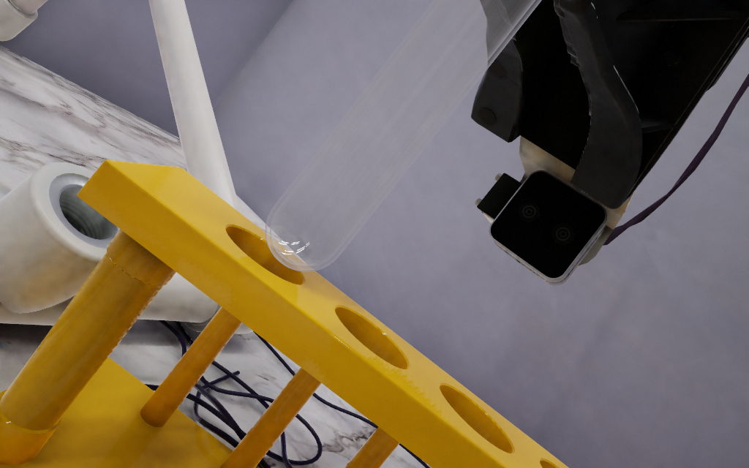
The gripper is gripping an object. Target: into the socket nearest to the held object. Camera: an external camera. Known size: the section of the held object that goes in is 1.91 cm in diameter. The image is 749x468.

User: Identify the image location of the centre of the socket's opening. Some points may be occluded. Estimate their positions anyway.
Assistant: (266, 254)

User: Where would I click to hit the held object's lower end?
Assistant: (282, 262)

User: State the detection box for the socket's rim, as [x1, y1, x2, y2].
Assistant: [227, 225, 303, 284]

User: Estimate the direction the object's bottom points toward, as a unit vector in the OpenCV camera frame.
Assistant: [-0.62, 0.78, 0.07]

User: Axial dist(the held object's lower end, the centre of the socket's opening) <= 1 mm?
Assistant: yes

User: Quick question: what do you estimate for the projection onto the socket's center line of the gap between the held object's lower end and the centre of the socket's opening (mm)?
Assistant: 0.4 mm

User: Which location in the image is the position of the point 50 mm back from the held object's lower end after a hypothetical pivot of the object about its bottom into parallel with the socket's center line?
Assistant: (412, 95)

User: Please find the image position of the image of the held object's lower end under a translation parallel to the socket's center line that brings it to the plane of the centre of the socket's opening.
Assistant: (281, 263)
